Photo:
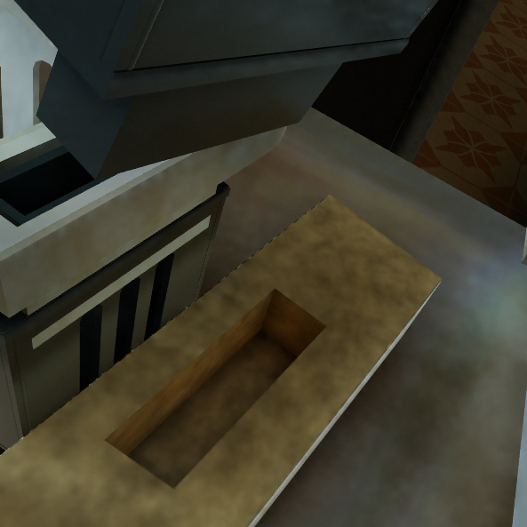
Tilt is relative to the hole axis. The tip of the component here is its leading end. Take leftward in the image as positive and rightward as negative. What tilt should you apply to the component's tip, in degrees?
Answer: -16°
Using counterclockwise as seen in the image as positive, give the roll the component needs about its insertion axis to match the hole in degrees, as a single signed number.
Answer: 5
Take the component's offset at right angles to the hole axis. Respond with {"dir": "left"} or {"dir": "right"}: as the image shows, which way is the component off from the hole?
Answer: {"dir": "left"}
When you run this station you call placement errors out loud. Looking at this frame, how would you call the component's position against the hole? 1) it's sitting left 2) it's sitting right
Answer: 1
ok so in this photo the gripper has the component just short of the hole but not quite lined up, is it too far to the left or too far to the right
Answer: too far to the left
